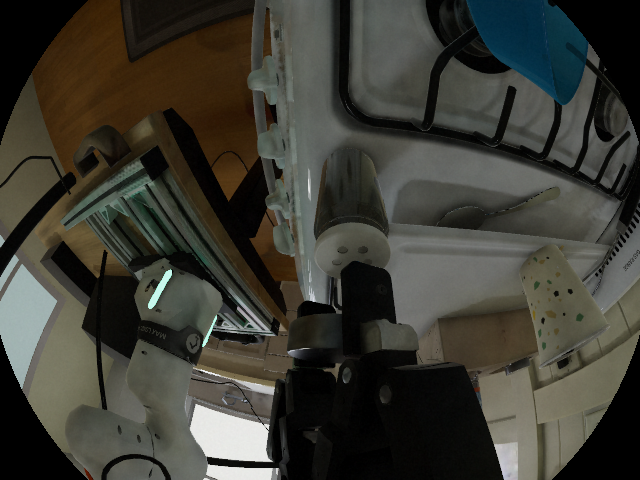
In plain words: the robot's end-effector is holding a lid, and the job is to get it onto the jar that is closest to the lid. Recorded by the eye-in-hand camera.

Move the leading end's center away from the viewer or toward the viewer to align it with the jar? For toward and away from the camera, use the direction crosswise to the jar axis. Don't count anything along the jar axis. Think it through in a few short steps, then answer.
Leading end at (336, 328), jar at (352, 259)
Gap along the axis ≈ 32.1 mm
Pushed straight on, it lands at (338, 274)
Its miss has a component of 14.8 px away from the viewer
Scale that way ≈ 1.18 px/mm
Offset = 14.8 / 1.18 = 12.5 mm
So: Toward
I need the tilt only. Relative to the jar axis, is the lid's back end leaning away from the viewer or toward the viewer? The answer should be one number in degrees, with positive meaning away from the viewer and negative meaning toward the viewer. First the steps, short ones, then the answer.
If it were straight, the lid would be seen about 67° from end-on
It's seen about 74° from end-on
Its back end leans 74 - 67 = 7° away from the viewer, so its leading end points toward the viewer
So: 7
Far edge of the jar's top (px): (351, 281)
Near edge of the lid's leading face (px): (335, 312)
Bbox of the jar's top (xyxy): [313, 230, 391, 281]
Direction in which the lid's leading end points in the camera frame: [0.06, -0.78, 0.62]
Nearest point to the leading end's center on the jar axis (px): (352, 317)
